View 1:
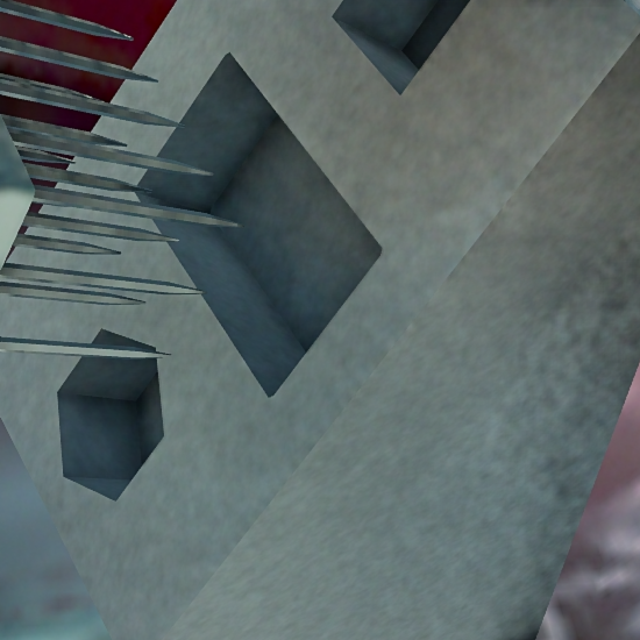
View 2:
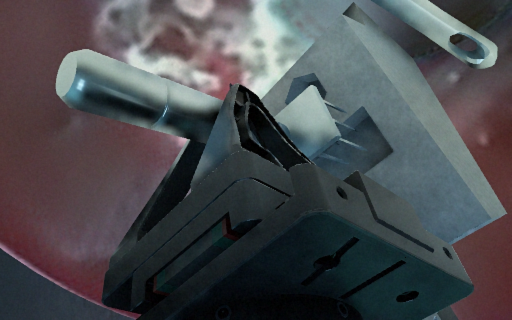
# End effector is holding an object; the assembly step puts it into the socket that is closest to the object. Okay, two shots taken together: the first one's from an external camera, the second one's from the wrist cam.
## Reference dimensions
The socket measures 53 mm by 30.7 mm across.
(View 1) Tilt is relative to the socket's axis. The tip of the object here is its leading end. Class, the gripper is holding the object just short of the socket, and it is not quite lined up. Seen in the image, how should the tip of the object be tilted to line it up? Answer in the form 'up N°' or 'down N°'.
down 6°

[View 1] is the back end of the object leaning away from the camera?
yes

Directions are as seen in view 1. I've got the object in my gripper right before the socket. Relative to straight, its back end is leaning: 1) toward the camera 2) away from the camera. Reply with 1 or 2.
2
